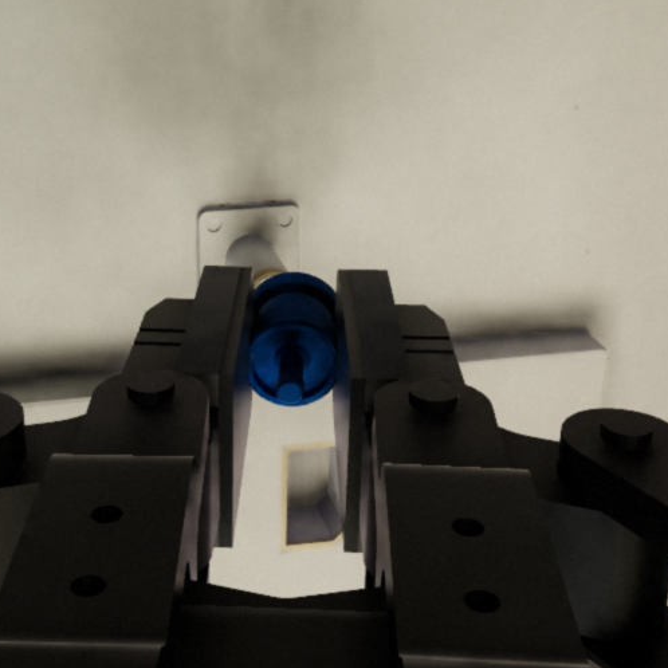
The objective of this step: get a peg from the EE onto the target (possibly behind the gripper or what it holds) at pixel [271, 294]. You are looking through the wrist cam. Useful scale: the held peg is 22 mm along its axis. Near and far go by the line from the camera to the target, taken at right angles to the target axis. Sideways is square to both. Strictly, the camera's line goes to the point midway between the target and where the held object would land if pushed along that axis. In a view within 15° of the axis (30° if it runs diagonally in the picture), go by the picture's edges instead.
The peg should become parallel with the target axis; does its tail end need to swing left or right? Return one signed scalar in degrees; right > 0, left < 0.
15

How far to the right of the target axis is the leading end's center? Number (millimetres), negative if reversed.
1.7

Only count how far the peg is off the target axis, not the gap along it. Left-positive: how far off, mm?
-1.7 mm

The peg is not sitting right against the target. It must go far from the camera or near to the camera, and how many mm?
Far from the camera, by 1.8 mm.

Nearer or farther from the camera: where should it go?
farther

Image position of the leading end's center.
[295, 312]

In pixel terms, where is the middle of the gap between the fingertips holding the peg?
[292, 353]

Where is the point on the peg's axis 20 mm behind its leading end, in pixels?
[291, 384]

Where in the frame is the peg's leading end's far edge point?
[315, 350]

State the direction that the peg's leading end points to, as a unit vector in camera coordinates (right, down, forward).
[0.06, -0.42, 0.91]

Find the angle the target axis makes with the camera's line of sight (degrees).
28 degrees

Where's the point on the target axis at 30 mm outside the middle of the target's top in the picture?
[322, 387]

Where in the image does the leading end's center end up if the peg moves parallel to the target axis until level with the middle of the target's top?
[276, 280]
